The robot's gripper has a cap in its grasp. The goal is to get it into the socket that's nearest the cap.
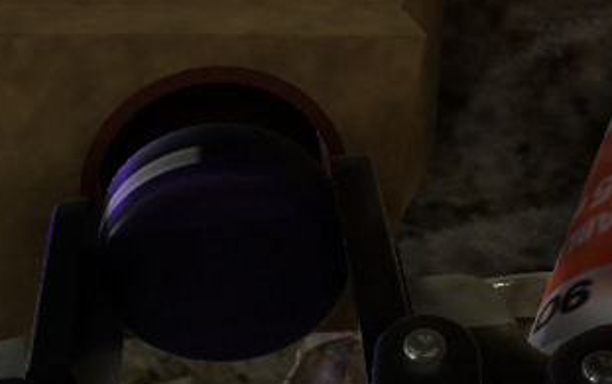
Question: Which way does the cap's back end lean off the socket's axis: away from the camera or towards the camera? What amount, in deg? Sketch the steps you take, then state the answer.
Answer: If it were straight, the cap would be seen about 32° from end-on
It's seen about 40° from end-on
Its back end leans 40 - 32 = 8° away from the camera, so its leading end points towards the camera
Answer: away, 8 degrees
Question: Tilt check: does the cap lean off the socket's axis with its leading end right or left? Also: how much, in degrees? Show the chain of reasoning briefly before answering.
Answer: Leading end at (221, 219)
10 mm back along its center line: (222, 259)
If it were straight, that would be at (227, 251)
The difference has a component of 6.5 px left
At about 6.25 px/mm, that's 6.5 / 6.25 = 1.0 mm
Its back end leans asin(1.0 / 10) = 6° that way, so its leading end points right
Answer: right, 6 degrees
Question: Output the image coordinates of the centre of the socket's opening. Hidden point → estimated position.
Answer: (215, 191)
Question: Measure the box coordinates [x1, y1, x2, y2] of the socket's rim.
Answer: [97, 82, 331, 288]
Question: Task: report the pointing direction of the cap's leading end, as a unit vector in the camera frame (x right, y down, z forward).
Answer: [-0.03, -0.56, 0.83]
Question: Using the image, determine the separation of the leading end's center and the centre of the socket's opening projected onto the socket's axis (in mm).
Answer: 9.4 mm
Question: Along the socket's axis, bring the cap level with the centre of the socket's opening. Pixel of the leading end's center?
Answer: (215, 192)
